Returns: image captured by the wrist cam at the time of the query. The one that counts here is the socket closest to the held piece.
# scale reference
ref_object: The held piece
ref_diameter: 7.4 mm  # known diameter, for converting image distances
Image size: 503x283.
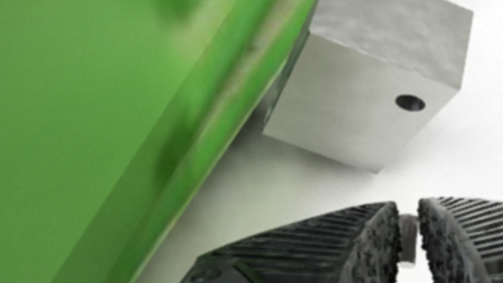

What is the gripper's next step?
Swing the held piece's rear end 6° left and 5° farther from the camera, pivoting on its leading end. Shift the held piece 5.6 mm left and 8.7 mm farther from the camera. Then guide it straight in.
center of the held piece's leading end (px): (409, 218)
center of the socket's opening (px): (410, 103)
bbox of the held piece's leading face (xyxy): [393, 210, 425, 225]
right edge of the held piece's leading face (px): (426, 220)
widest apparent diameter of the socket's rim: 31 px
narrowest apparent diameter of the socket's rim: 16 px
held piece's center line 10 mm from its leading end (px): (406, 260)
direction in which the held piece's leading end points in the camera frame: [0.11, -0.78, 0.62]
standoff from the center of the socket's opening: 35.1 mm
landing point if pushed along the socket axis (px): (434, 90)
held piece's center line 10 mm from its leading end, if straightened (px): (401, 261)
